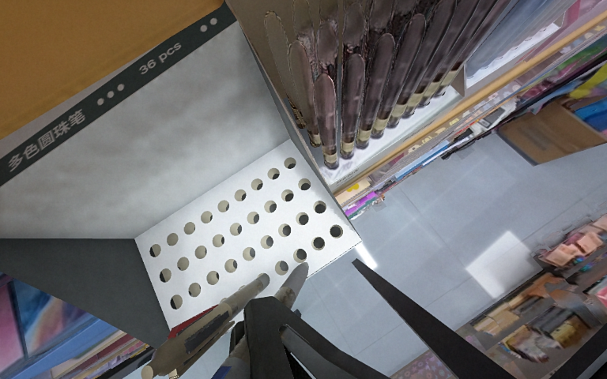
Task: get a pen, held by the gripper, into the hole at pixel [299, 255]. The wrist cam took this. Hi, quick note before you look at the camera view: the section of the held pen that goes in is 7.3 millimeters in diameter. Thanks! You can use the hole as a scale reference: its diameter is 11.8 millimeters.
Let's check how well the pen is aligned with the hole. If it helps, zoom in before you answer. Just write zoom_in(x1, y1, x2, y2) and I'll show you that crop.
zoom_in(270, 200, 370, 300)
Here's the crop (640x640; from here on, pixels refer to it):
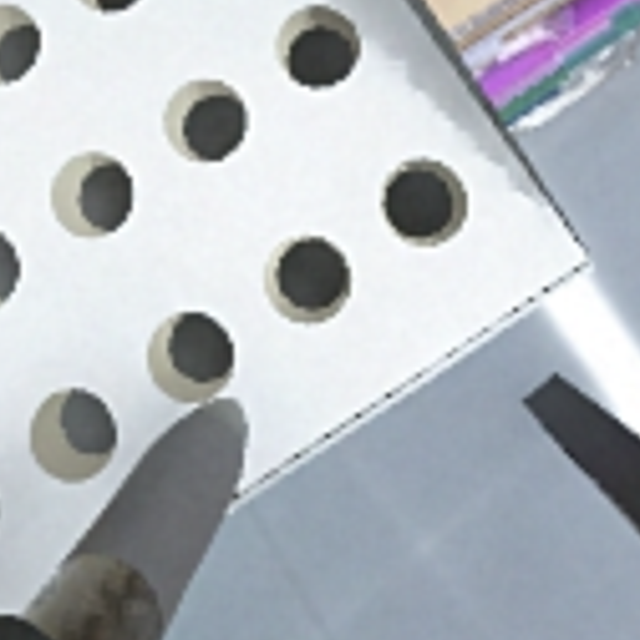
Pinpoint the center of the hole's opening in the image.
(190, 357)
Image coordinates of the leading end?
(233, 407)
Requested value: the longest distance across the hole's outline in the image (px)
92 px
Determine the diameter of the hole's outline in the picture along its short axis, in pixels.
87 px
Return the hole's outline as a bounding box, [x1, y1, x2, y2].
[147, 311, 234, 403]
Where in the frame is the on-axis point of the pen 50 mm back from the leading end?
(101, 616)
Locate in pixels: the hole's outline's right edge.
(235, 357)
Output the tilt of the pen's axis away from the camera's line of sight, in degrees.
24°
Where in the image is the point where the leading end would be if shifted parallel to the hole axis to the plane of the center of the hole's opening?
(240, 394)
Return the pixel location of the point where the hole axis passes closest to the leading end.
(179, 366)
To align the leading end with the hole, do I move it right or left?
Left
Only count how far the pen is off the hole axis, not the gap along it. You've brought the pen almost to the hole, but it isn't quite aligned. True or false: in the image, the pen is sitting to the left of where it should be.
False
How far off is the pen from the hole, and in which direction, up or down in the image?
4.7 mm down
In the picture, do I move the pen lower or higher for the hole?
Move it higher in the picture.
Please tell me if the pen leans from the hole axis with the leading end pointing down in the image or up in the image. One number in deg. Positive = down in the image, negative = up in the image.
-12
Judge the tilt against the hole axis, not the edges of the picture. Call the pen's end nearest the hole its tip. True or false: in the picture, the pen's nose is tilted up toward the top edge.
True
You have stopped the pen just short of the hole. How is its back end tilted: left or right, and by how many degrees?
Left, 8°
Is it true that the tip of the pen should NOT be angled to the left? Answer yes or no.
no
